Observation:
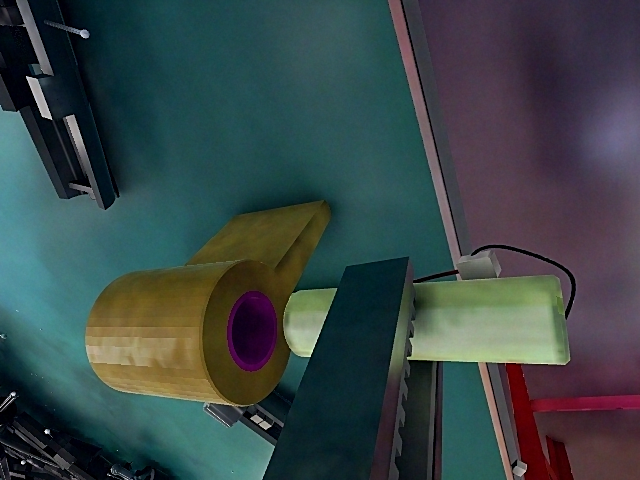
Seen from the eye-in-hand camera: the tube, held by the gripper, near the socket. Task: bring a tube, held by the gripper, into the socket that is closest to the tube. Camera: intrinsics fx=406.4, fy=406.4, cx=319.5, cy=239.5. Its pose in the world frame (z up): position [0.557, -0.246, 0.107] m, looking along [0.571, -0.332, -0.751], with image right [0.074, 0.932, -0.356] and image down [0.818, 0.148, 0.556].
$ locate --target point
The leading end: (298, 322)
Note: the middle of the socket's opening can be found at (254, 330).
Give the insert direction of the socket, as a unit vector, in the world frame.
[0.30, -0.95, 0.00]
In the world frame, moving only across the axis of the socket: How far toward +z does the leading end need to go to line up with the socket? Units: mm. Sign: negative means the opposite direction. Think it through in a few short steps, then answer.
Move toward the bottom of the picture ≈ 1.6 mm, along [0.68, 0.21, 0.70]
Move away from the viewer ≈ -3.0 mm, along [0.67, 0.21, -0.71]
z: 1.6 × 0.7 + -3.0 × -0.71 = 3.2 mm
Answer: 3.2
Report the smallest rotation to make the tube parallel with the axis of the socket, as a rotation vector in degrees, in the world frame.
[1, 0, 0]
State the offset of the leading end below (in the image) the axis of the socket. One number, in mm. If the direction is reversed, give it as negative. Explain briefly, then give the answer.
Leading end at (298, 322), socket at (254, 330)
Gap along the axis ≈ 10.1 mm
Pushed straight in, it lands at (262, 323)
Its miss has a component of 7.1 px toward the top of the picture
Scale that way ≈ 4.38 px/mm
Offset = 7.1 / 4.38 = 1.6 mm
Answer: -1.6
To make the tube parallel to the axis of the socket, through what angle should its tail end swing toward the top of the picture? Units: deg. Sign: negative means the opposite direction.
-1
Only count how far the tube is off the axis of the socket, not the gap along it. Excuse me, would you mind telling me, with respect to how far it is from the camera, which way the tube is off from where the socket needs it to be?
Too far from the camera
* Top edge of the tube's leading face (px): (298, 290)
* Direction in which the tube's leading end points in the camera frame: [-0.87, 0.11, 0.48]
